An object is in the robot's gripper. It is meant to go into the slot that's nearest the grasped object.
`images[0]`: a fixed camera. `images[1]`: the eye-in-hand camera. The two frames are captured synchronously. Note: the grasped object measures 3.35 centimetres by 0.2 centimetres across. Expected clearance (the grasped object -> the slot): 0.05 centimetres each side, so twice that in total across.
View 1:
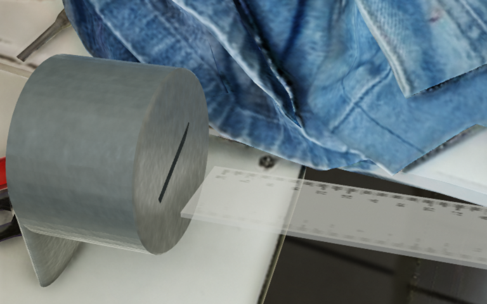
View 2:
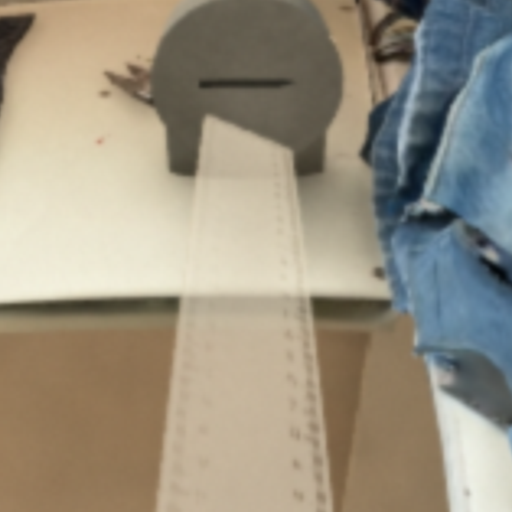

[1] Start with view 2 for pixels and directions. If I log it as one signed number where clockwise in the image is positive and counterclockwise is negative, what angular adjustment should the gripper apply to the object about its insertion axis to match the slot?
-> -24.9°

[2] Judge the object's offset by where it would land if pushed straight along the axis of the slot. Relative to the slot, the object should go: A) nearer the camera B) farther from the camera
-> A

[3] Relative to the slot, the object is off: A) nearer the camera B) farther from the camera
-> B
